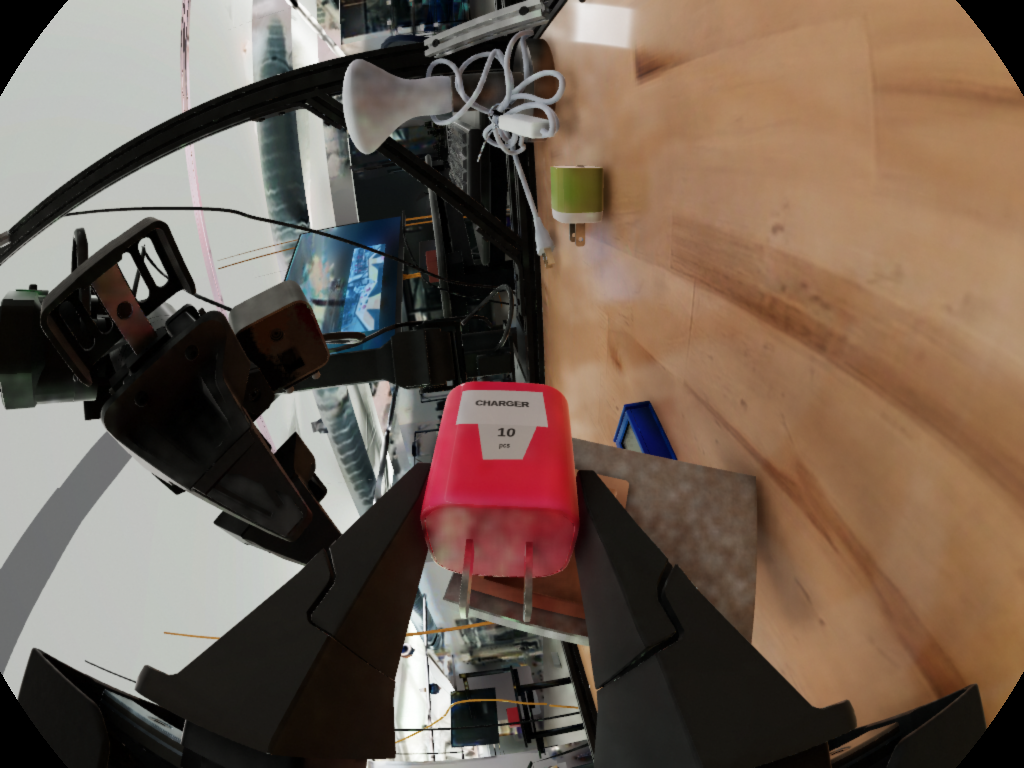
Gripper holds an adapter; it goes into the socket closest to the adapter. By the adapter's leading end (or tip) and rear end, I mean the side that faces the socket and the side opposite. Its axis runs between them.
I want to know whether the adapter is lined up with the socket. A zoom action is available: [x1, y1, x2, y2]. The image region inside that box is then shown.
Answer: [250, 328, 690, 768]
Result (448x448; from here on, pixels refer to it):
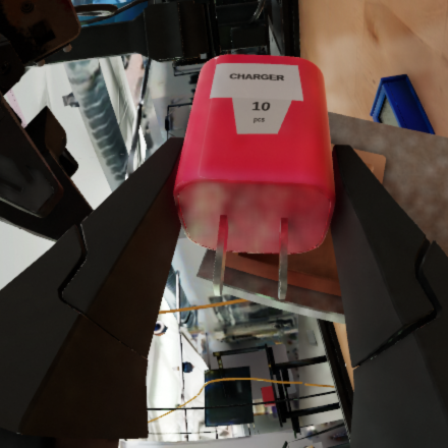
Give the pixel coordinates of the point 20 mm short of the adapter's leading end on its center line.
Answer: [258, 146]
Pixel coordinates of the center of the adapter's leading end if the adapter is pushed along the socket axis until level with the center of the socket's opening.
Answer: [259, 204]
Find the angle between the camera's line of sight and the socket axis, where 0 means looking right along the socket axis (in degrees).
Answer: 20 degrees
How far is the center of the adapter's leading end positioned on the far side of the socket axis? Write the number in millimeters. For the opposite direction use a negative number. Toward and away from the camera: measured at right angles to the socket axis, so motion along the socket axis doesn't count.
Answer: 0
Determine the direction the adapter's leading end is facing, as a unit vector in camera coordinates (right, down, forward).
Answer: [-0.01, 0.78, 0.62]
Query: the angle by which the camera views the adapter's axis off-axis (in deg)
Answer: 33 degrees
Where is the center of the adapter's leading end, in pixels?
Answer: [258, 192]
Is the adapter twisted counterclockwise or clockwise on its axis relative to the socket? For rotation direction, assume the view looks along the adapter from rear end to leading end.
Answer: Counterclockwise
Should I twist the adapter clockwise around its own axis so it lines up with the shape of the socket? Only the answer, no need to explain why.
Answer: Yes
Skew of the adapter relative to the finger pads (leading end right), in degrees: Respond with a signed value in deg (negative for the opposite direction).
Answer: 0
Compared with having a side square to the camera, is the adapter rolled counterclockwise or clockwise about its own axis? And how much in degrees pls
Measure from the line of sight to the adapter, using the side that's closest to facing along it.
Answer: Clockwise, 3 degrees
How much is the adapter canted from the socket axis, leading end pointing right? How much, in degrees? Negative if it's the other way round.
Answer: 0
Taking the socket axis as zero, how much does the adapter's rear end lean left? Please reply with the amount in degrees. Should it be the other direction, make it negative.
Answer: 0
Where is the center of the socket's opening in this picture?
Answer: [308, 208]
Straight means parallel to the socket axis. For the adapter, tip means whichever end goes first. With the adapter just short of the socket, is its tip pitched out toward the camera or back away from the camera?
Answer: Out toward the camera
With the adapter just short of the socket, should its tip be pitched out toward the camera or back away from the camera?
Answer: Back away from the camera
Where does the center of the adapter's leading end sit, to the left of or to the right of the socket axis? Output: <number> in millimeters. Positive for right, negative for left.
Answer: -14
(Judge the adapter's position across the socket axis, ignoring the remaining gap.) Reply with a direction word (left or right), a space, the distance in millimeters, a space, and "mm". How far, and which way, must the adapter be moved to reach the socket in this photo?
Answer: right 14 mm
